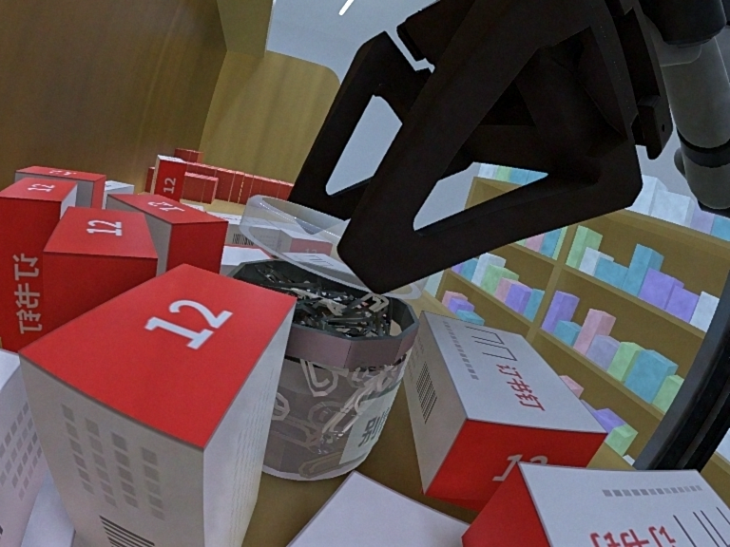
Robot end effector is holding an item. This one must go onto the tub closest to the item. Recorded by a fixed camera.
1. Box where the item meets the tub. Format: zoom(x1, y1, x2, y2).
zoom(120, 60, 490, 430)
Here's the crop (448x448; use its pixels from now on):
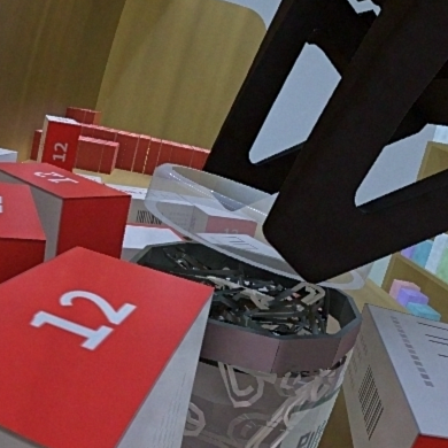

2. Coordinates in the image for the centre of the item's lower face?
(256, 237)

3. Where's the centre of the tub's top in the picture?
(248, 280)

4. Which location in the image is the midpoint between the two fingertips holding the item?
(240, 220)

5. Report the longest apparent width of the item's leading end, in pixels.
236 px

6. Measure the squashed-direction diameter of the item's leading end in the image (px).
42 px

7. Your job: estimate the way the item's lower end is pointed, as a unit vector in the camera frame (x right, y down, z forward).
[-0.37, 0.91, 0.18]

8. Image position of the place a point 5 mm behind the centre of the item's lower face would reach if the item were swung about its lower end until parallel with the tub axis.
(261, 217)

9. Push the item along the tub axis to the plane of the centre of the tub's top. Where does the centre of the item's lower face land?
(250, 260)

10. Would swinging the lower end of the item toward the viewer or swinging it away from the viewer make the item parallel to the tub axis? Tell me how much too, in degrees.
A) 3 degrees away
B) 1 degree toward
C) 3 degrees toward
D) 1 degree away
A

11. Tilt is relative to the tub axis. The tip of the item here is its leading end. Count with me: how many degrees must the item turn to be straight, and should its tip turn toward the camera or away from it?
3 degrees, away from the camera.

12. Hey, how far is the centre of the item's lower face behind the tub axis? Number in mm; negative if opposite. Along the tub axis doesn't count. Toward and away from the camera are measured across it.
+15

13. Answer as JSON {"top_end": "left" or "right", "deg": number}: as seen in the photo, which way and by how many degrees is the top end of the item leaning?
{"top_end": "right", "deg": 6}

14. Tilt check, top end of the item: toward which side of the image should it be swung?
Left
